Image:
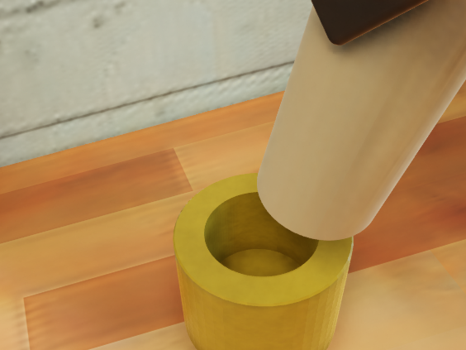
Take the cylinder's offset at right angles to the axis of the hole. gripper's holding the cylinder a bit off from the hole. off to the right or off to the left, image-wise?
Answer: to the right
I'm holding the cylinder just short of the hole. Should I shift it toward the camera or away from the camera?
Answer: I should shift it away from the camera.
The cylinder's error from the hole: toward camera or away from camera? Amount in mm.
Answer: Toward camera, 6 mm.
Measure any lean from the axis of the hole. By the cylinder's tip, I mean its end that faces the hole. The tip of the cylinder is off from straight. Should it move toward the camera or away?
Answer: toward
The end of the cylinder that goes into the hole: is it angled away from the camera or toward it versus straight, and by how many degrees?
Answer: Away from the camera, 6.2°
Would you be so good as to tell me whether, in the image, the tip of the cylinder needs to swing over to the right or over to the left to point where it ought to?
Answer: It needs to swing 11.4° over to the right.
